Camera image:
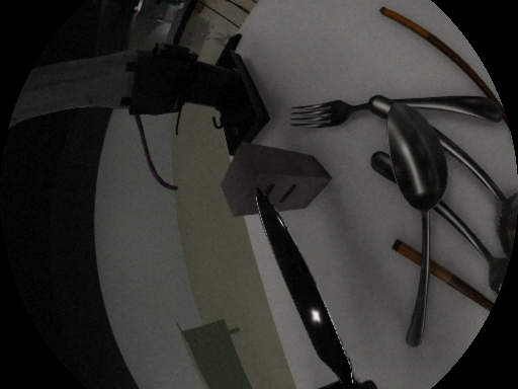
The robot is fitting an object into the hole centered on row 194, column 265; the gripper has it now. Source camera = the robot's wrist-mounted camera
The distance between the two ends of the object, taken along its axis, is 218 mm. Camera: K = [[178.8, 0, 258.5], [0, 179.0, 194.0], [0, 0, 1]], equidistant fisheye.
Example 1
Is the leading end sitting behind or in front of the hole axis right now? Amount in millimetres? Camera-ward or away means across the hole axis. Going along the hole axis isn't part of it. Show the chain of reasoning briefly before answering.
Leading end at (256, 189), hole at (265, 194)
Gap along the axis ≈ 5.2 mm
Pushed straight in, it lands at (252, 182)
Its miss has a component of 16.5 px toward the viewer
Scale that way ≈ 0.82 px/mm
Offset = 16.5 / 0.82 = 20.1 mm
=> 20.1 mm in front
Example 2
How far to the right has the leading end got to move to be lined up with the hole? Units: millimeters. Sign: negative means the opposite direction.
3.7
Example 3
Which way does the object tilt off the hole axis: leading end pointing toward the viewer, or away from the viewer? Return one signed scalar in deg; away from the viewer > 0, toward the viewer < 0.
4
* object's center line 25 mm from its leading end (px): (272, 224)
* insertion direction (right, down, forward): [-0.41, -0.75, 0.52]
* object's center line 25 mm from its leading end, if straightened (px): (275, 224)
